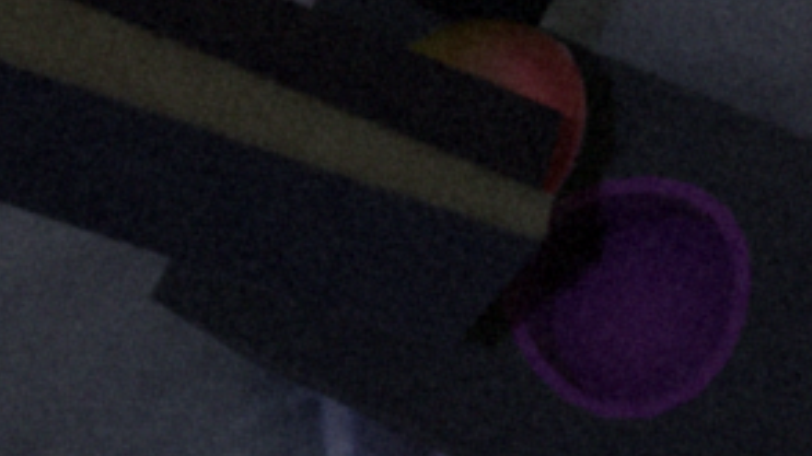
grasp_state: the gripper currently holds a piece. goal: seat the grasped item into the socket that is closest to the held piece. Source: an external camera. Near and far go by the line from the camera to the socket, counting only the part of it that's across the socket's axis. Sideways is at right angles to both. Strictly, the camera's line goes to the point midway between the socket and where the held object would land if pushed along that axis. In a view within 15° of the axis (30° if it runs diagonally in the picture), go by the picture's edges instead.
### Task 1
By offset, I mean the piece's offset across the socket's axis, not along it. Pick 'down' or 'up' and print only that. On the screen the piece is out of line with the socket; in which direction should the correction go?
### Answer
down
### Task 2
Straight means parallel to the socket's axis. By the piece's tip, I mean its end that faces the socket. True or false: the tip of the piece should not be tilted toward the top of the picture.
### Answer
True
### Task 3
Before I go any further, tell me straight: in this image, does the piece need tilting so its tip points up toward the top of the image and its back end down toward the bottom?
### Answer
No
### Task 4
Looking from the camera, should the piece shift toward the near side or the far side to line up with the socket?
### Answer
Near side
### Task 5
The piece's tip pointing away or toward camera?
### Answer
toward
